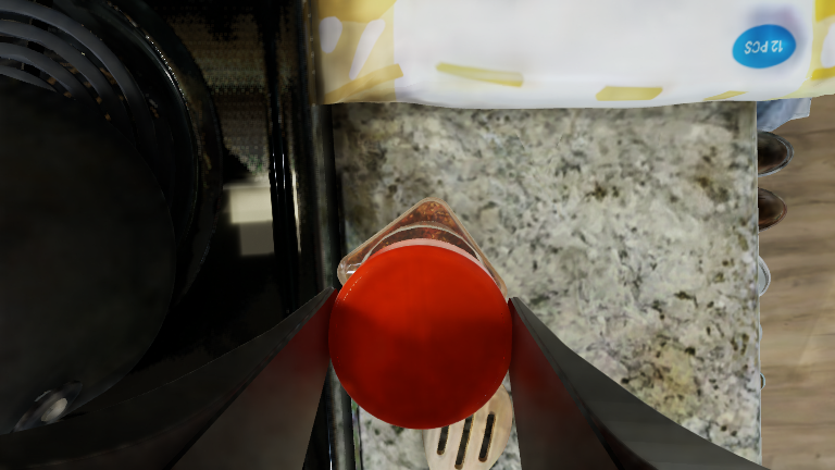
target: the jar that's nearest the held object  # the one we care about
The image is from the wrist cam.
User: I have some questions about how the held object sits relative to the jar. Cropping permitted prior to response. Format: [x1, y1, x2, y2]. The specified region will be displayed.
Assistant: [280, 160, 560, 440]
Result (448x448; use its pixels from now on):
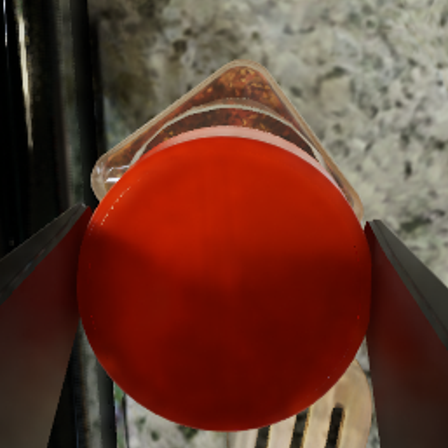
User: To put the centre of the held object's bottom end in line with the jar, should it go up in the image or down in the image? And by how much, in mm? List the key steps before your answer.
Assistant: Leading end at [226, 258], jar at [228, 224]
Gap along the axis ≈ 4.0 mm
Pushed straight on, it lands at [226, 254]
Its miss has a component of 30.0 px down in the image
Scale that way ≈ 4.49 px/mm
Offset = 30.0 / 4.49 = 6.7 mm
Answer: Up, 6.7 mm
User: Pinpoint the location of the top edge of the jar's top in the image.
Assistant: [228, 107]
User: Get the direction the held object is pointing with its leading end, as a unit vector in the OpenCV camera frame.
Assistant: [0.03, -0.05, 1.00]
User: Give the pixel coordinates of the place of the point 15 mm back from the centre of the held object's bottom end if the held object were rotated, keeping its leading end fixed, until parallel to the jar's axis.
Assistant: [225, 278]
